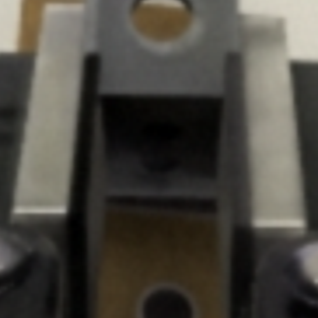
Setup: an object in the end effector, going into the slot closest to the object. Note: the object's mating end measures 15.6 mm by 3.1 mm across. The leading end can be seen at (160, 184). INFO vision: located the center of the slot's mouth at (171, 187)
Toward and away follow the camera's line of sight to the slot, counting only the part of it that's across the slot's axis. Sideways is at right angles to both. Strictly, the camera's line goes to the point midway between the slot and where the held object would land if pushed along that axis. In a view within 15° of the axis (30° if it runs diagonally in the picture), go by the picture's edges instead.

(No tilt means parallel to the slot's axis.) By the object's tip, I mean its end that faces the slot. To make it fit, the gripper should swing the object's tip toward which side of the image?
Left
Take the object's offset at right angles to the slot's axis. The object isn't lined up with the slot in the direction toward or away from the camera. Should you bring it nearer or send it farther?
Farther
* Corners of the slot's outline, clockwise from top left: (94, 156), (248, 171), (248, 217), (91, 202)
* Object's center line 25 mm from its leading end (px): (161, 88)
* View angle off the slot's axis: 23 deg
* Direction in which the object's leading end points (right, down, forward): [0.04, 0.55, 0.83]
